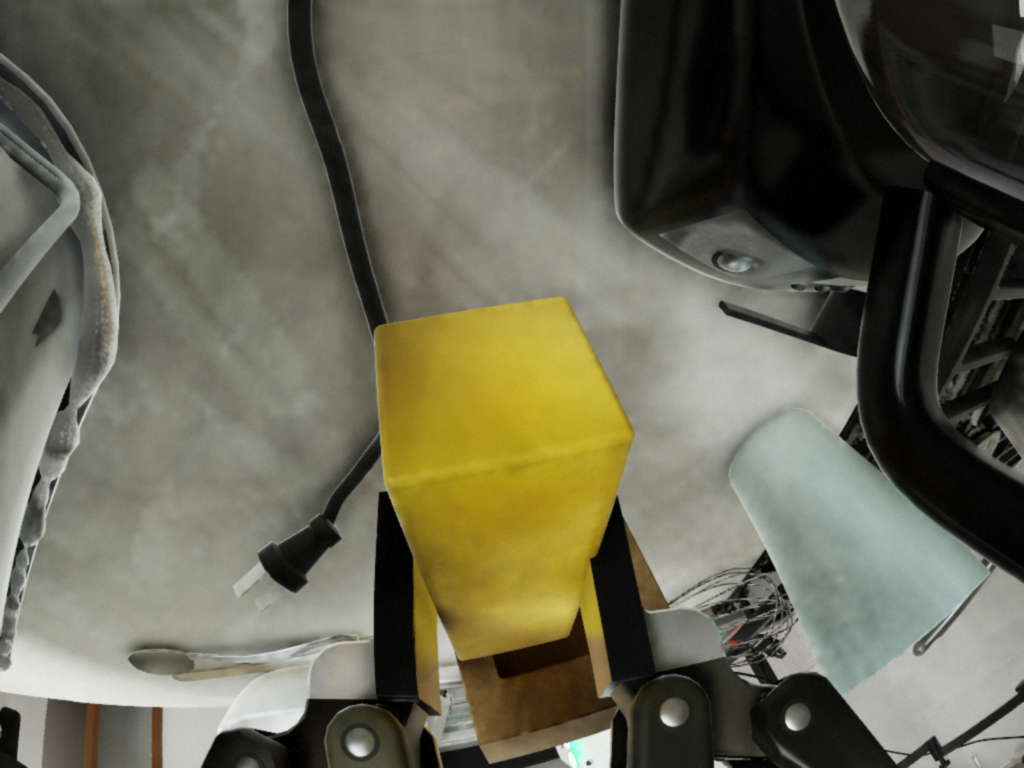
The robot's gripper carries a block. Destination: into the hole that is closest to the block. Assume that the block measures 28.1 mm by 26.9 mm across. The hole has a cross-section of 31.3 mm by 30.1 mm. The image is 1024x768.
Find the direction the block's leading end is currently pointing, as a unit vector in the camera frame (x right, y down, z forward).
[0.00, 0.69, 0.72]
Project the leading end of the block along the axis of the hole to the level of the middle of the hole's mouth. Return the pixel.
[504, 614]
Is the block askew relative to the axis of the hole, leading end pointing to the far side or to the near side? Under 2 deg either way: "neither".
far side
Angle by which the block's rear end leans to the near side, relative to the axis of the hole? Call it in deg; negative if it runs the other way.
6.8
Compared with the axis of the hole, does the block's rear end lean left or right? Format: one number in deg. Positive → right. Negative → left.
1.3
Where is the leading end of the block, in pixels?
[502, 602]
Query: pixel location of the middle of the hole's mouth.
[541, 614]
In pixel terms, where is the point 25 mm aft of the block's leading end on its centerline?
[500, 564]
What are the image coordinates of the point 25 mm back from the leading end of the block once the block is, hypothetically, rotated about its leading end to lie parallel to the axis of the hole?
[497, 552]
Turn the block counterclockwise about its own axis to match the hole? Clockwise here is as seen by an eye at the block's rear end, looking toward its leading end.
yes
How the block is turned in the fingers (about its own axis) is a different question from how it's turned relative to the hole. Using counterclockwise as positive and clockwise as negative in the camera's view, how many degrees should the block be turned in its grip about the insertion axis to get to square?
-8.2°
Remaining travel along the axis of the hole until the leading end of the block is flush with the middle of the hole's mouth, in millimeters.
8.0 mm
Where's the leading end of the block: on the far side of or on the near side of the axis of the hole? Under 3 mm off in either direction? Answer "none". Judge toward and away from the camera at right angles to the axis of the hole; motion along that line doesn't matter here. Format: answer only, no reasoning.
none
